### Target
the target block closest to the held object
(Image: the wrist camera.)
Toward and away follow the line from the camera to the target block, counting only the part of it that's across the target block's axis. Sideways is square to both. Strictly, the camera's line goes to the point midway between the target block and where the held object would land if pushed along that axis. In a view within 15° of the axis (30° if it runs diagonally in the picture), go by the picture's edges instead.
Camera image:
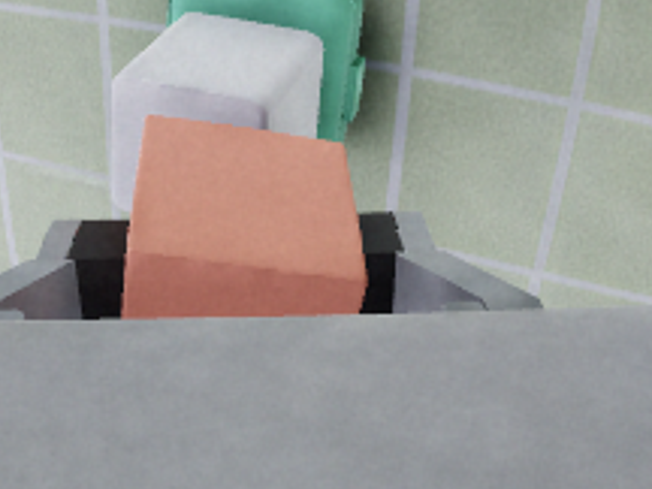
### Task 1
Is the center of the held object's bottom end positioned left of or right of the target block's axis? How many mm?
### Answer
12.5 mm right
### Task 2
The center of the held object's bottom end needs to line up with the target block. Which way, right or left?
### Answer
left
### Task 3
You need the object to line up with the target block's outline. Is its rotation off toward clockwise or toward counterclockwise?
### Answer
It's off toward clockwise.
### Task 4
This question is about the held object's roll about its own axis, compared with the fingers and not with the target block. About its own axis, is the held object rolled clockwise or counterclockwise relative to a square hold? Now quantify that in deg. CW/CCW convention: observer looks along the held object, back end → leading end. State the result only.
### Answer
10 degrees clockwise
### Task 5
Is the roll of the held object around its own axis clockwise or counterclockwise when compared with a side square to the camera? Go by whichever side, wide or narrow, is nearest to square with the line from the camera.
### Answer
clockwise
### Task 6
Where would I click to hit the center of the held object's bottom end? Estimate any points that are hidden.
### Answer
(232, 206)
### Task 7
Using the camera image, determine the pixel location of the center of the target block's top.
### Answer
(183, 161)
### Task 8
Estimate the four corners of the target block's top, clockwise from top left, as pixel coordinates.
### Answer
(104, 70), (268, 102), (260, 249), (111, 211)
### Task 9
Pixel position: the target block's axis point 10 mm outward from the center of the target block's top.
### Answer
(160, 185)
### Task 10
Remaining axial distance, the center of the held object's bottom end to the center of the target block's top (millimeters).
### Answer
10.8 mm
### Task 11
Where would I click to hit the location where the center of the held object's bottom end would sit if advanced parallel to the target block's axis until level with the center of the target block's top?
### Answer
(253, 178)
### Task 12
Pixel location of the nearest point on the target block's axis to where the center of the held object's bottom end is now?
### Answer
(159, 188)
